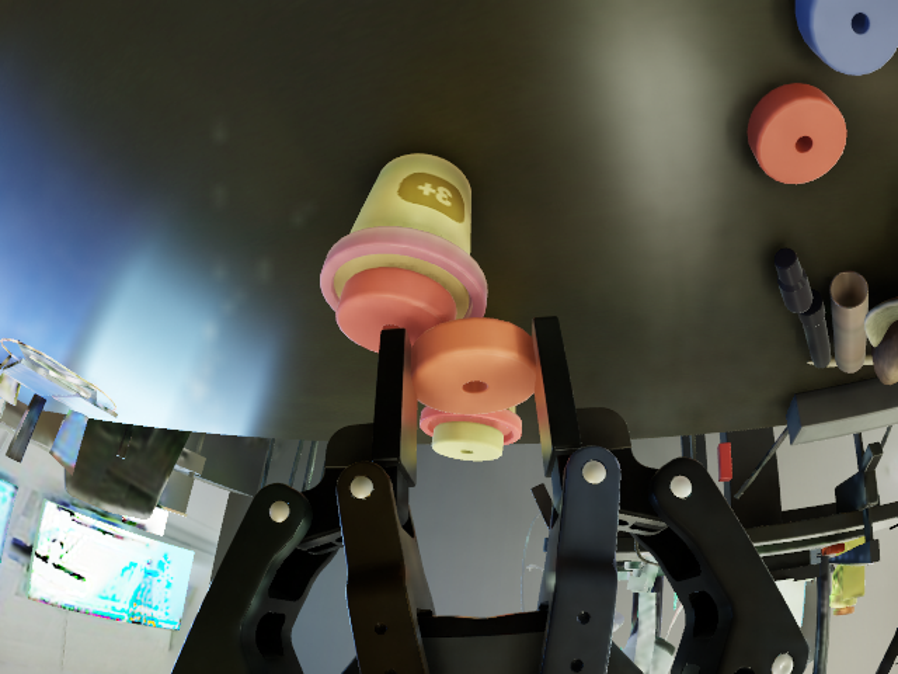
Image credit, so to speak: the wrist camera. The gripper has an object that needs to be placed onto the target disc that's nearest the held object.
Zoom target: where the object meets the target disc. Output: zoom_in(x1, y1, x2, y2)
zoom_in(270, 90, 760, 580)
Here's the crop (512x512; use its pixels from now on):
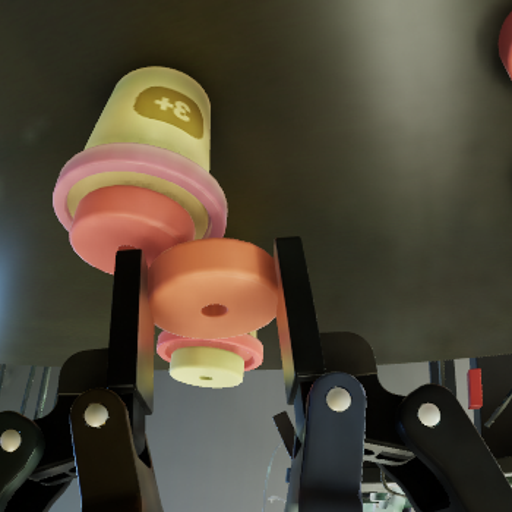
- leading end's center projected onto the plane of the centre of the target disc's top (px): (214, 258)
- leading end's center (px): (212, 276)
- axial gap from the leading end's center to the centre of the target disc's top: 6 mm
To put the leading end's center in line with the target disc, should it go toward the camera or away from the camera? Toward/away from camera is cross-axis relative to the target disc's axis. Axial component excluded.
away
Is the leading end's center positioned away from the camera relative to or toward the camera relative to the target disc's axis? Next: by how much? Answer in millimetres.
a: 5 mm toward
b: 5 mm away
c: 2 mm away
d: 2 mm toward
a
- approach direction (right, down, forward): [0.13, -0.86, 0.50]
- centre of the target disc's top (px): (128, 252)
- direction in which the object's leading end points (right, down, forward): [-0.01, -0.82, 0.58]
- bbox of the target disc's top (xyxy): [68, 216, 191, 281]
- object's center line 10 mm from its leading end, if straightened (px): (208, 309)
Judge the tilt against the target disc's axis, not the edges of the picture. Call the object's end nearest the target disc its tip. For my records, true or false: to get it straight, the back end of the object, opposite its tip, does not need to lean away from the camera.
False
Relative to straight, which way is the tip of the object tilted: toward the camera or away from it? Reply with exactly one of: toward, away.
away
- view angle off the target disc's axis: 61°
